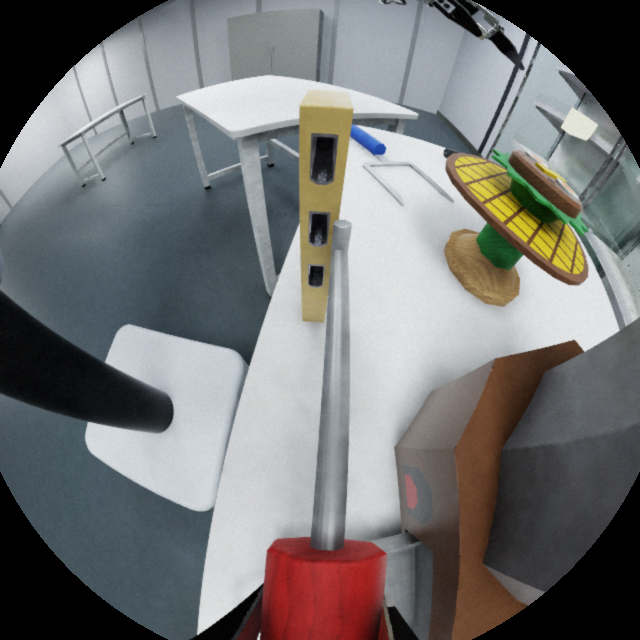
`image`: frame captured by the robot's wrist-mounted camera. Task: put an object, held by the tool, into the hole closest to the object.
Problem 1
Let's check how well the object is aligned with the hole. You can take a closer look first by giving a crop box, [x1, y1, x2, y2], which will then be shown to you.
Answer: [240, 170, 500, 430]
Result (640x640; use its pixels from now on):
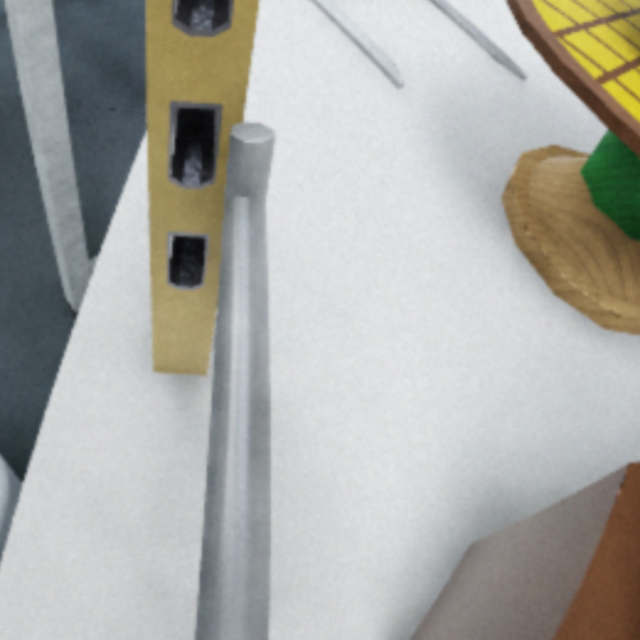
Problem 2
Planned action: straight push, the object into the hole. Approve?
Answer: No. Tilt the object's rear end 12° away from the viewer, pivoting on its leading end. Shift the object 9.4 mm to the left and 0.6 mm away from the viewer. Then slide it straight in.
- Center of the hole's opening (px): (193, 148)
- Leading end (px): (247, 165)
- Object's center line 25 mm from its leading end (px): (247, 258)
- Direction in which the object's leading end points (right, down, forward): [0.07, -0.77, 0.64]
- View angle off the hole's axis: 42°
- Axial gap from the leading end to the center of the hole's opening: 4.7 mm
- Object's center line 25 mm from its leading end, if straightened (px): (248, 283)
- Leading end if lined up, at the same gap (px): (192, 166)
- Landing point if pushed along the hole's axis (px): (247, 147)
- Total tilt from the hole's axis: 12°
